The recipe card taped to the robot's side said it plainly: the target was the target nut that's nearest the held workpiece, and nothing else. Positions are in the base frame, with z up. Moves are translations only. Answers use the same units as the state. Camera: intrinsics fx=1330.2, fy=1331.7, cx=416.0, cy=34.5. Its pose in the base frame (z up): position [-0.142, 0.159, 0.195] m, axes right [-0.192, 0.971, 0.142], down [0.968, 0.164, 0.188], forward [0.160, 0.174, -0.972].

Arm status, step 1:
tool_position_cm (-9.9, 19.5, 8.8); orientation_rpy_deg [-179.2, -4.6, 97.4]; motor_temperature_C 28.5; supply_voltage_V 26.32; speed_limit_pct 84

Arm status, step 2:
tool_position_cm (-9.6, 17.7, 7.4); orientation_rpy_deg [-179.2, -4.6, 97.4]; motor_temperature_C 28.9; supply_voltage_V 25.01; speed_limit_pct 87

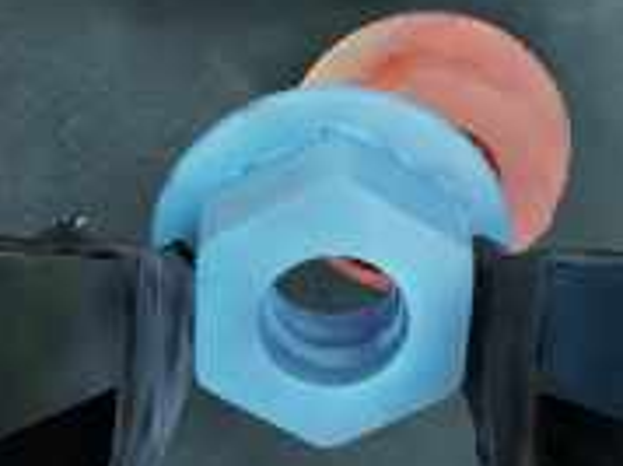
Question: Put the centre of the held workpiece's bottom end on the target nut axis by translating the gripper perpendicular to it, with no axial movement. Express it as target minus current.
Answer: (-0.3, 1.3, 0.0)

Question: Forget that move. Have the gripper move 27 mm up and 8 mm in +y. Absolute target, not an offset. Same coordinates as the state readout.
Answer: (-9.6, 18.5, 10.1)
